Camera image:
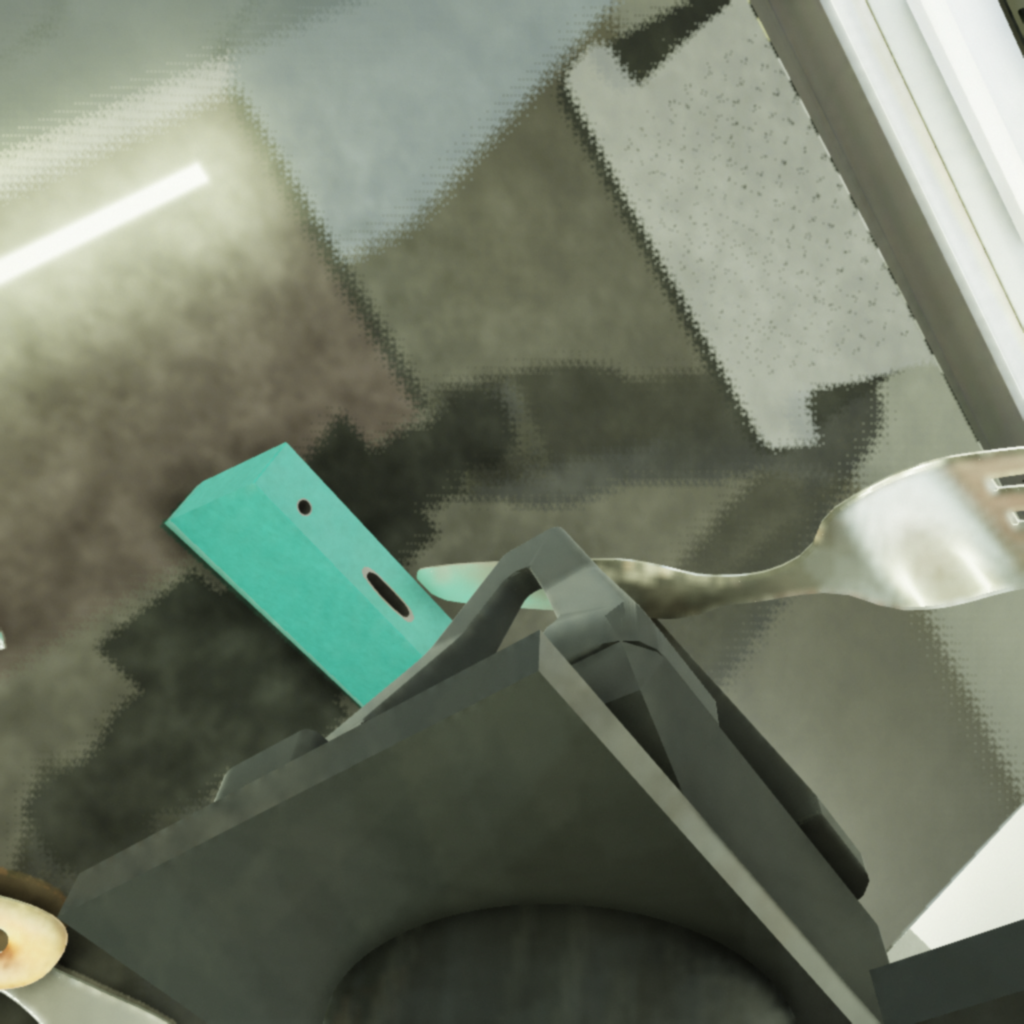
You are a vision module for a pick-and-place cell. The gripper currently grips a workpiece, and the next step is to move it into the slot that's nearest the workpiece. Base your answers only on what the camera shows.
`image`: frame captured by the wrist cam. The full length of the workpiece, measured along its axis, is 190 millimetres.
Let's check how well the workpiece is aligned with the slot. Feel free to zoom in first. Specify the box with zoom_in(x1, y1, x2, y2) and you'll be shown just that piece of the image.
zoom_in(270, 450, 520, 700)
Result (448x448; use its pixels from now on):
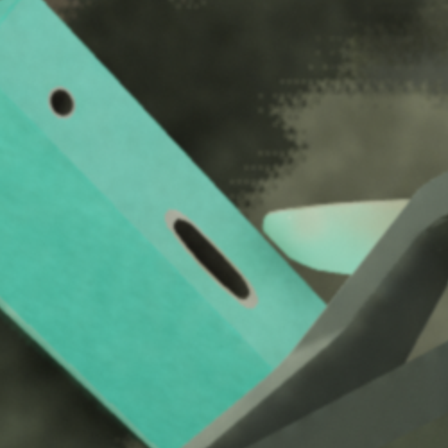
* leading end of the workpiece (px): (277, 242)
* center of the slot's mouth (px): (212, 259)
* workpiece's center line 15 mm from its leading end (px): (333, 241)
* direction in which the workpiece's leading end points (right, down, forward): [-0.58, 0.07, 0.81]
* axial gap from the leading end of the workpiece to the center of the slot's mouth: 3 mm
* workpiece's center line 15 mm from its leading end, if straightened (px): (351, 222)
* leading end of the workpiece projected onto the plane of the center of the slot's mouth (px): (263, 246)

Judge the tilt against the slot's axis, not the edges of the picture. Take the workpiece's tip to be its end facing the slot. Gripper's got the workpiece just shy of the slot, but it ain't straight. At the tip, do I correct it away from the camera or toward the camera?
Toward

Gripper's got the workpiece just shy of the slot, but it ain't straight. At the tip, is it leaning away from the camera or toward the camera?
Away

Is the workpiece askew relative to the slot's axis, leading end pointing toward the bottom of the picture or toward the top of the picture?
up

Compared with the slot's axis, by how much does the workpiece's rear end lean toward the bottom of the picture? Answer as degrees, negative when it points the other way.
7

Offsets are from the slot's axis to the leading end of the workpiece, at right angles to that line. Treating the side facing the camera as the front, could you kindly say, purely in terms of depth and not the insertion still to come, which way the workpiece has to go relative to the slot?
Toward the front
